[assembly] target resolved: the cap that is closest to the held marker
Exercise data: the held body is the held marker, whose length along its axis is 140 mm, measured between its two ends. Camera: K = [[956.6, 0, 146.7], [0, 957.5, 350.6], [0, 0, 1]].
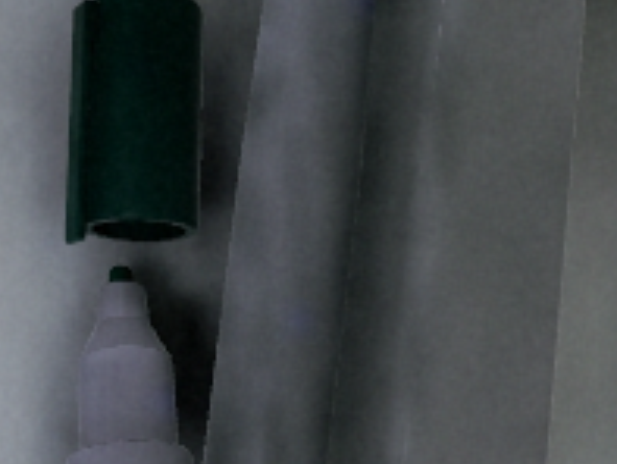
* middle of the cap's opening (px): [139, 230]
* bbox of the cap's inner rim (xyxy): [92, 220, 186, 240]
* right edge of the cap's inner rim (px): [186, 232]
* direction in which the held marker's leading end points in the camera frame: [-0.05, -0.91, 0.40]
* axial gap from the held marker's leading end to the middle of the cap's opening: 4.7 mm
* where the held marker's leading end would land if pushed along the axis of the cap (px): [121, 236]
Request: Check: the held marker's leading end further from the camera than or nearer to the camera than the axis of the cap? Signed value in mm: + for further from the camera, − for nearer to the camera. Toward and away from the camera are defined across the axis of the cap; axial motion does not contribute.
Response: 4.4
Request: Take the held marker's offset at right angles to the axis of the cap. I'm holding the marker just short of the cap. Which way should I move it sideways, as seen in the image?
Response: Right.
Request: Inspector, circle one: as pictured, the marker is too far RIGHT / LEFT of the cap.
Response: Left
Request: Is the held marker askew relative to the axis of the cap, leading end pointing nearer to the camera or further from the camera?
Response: further
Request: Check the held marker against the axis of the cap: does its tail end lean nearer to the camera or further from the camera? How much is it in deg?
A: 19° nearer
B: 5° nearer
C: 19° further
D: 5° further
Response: A
